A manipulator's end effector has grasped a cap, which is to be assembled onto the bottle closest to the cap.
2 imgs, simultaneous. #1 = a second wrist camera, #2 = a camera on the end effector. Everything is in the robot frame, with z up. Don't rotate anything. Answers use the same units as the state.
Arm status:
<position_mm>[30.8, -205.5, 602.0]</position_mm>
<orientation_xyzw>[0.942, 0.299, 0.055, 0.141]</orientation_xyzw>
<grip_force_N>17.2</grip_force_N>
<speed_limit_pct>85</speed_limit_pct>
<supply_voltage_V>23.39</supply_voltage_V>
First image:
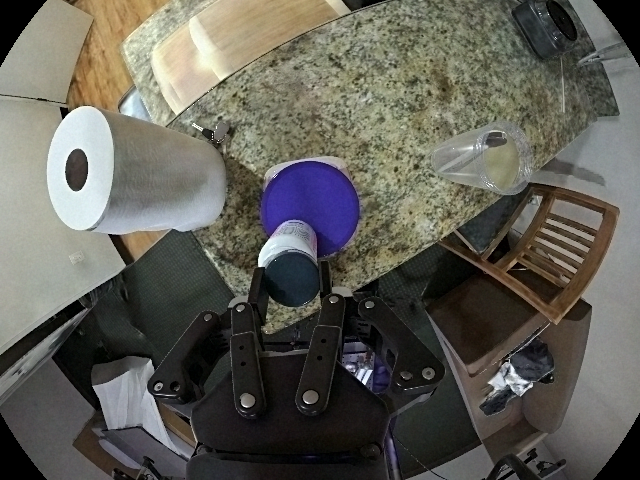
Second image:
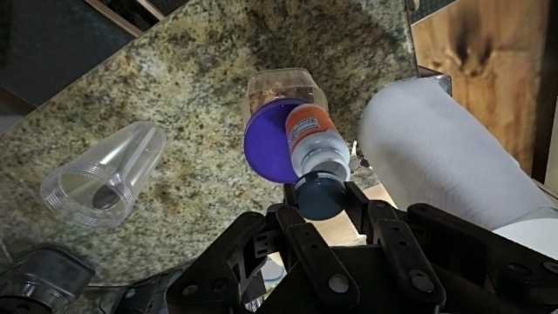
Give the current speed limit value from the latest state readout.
85%
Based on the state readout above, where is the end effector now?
[30.8, -205.5, 602.0]
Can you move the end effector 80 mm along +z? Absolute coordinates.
[30.8, -205.5, 682.0]
